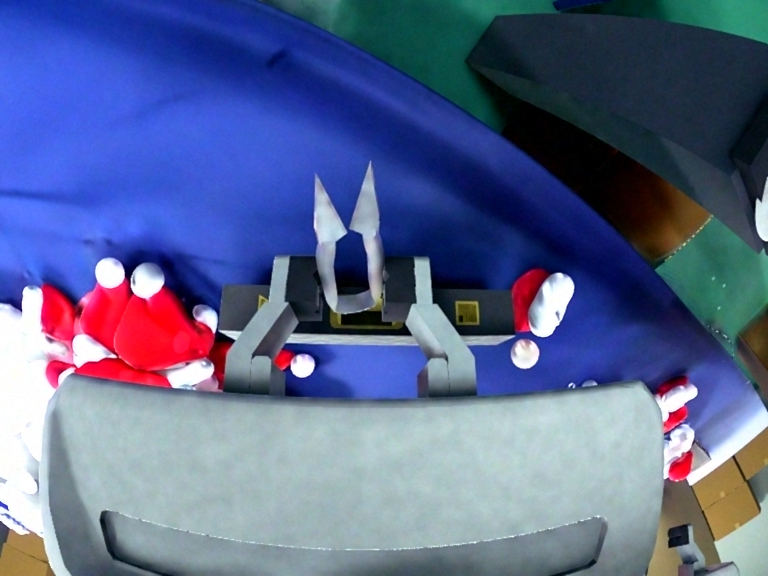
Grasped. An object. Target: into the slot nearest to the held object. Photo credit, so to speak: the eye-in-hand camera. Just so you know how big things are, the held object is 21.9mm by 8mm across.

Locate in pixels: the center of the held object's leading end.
(354,303)
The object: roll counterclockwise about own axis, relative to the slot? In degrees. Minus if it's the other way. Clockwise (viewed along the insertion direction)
11.4
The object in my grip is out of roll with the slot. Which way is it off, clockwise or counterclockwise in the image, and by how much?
Counterclockwise, by 11.4°.
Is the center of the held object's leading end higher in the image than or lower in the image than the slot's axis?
Higher
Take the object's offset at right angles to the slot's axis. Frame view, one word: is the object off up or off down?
up
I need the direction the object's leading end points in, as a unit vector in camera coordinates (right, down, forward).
[-0.05, 0.31, 0.95]
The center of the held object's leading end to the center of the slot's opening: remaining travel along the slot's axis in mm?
Hard to tell from nearly end-on: about 0 to 13 mm. A side view would help.
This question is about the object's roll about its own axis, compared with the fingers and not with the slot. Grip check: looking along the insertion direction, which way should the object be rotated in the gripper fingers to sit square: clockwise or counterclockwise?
Clockwise
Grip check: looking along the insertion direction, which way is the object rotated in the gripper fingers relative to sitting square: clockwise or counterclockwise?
Counterclockwise
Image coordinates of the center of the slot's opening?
(367,311)
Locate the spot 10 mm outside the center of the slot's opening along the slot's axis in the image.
(367,306)
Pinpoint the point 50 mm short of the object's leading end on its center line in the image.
(350,261)
